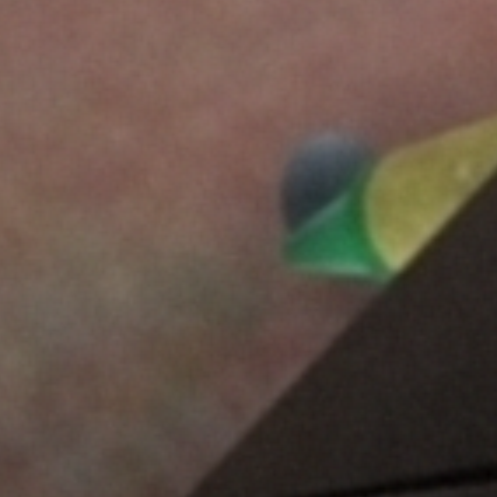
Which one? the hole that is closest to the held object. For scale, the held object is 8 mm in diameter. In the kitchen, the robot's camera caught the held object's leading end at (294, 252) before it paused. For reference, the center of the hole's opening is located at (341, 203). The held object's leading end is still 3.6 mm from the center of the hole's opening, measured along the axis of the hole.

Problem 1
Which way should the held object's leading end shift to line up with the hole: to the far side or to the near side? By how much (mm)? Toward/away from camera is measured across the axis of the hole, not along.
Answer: far side, 7.0 mm
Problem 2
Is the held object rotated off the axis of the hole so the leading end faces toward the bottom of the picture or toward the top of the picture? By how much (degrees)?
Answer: 0 deg
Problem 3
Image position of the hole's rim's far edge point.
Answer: (395, 185)
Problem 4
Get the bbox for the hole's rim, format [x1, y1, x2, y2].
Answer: [280, 134, 399, 272]
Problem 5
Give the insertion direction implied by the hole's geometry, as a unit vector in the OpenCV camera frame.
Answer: [-0.60, 0.19, 0.78]
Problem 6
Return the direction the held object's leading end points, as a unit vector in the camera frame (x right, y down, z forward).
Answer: [-0.61, 0.18, 0.77]
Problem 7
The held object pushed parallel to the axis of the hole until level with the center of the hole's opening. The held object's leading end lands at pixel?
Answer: (265, 261)
